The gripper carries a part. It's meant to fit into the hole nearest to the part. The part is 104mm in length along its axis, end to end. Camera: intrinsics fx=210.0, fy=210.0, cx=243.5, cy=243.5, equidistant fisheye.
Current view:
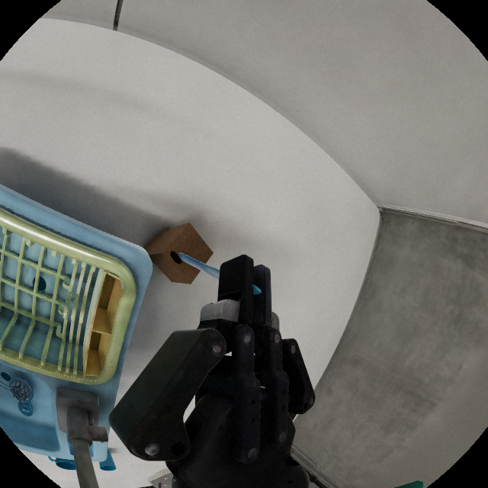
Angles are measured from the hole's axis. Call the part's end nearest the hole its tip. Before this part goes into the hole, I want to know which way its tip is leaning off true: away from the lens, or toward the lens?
Away from the lens
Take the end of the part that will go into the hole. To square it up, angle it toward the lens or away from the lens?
Toward the lens
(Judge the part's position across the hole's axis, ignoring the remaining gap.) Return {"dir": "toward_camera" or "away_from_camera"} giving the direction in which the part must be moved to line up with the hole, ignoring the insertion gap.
{"dir": "away_from_camera"}
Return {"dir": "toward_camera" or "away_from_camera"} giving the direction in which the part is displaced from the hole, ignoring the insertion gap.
{"dir": "toward_camera"}
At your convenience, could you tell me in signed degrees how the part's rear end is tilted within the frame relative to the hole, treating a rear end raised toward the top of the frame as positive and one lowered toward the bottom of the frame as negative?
-14°
